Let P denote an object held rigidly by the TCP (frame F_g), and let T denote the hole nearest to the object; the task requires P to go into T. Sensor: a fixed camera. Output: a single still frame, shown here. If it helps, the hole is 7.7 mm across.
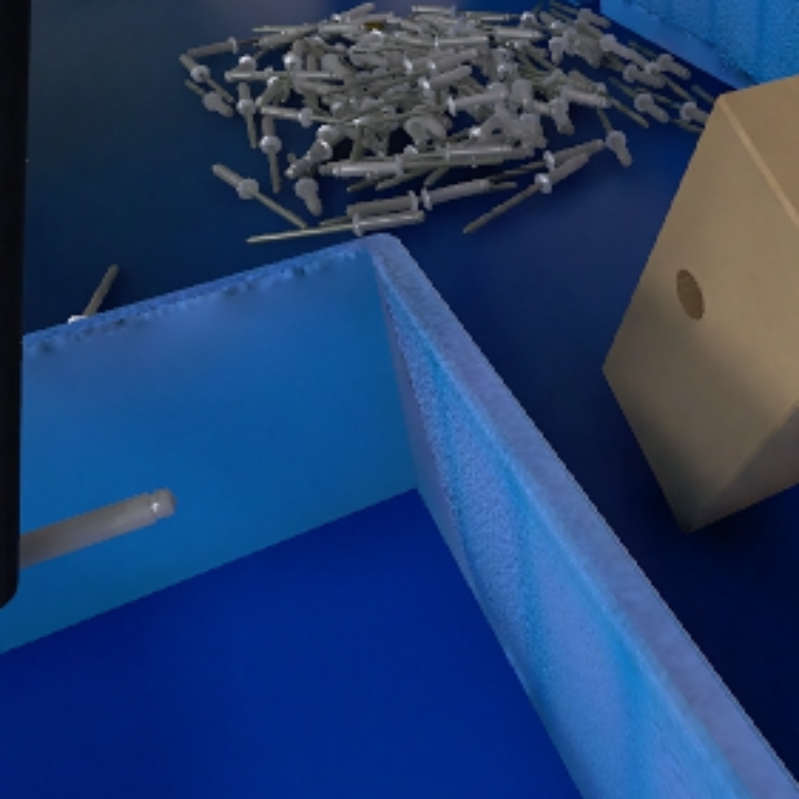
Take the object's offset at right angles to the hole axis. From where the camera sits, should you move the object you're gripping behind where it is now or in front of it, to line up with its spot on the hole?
Behind

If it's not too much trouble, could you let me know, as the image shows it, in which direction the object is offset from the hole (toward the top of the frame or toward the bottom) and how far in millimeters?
Toward the bottom of the frame, 2.7 mm

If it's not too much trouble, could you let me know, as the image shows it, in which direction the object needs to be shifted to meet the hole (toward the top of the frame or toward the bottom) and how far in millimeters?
Toward the top of the frame, 2.7 mm

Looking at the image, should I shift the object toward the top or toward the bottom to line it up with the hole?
Shift it toward the top of the image.
